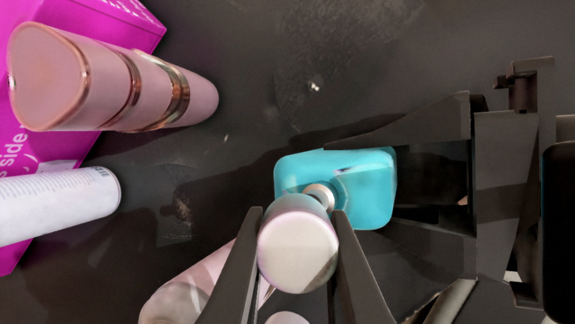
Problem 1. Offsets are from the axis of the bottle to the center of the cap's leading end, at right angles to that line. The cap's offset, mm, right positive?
0.8 mm
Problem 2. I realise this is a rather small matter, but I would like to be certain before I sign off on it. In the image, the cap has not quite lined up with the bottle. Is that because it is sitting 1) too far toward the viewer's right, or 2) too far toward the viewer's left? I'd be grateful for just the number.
1
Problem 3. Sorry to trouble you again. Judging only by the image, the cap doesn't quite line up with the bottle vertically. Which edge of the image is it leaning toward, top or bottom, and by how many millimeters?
Bottom, 1.9 mm
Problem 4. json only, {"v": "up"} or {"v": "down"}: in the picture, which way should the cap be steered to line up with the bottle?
{"v": "up"}
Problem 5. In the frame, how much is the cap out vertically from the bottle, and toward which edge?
1.9 mm, toward the bottom edge
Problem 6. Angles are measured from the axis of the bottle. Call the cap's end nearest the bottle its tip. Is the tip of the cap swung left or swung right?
It's swung left.
